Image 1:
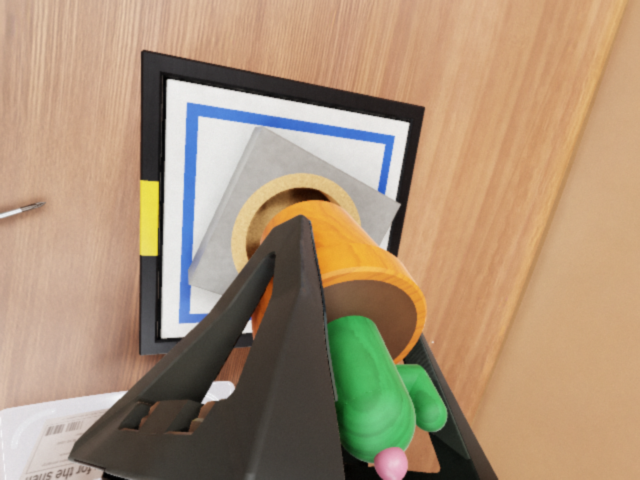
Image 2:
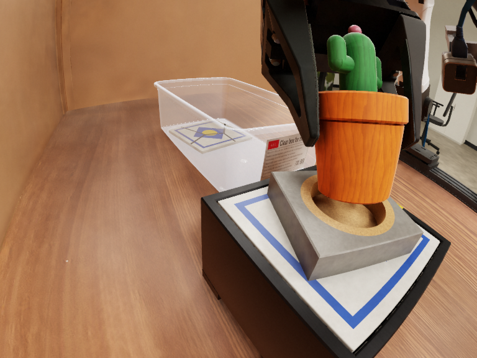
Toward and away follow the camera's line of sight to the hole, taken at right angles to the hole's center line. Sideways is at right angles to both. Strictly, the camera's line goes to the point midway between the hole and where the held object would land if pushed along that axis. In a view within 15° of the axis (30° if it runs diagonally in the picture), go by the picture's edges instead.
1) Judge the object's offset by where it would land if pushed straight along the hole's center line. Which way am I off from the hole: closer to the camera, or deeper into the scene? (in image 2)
Closer to the camera.
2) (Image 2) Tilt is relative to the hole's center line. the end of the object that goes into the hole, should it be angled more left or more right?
left
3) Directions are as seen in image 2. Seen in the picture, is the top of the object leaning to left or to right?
left
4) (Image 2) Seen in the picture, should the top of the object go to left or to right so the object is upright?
right
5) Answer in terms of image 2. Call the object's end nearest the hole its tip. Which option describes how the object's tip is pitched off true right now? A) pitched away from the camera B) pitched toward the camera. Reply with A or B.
B
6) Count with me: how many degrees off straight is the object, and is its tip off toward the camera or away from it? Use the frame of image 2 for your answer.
11 degrees, toward the camera.
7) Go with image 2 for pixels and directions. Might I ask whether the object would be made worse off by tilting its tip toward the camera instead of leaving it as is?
Yes
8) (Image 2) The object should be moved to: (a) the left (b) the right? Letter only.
a
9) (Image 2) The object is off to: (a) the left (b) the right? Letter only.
b
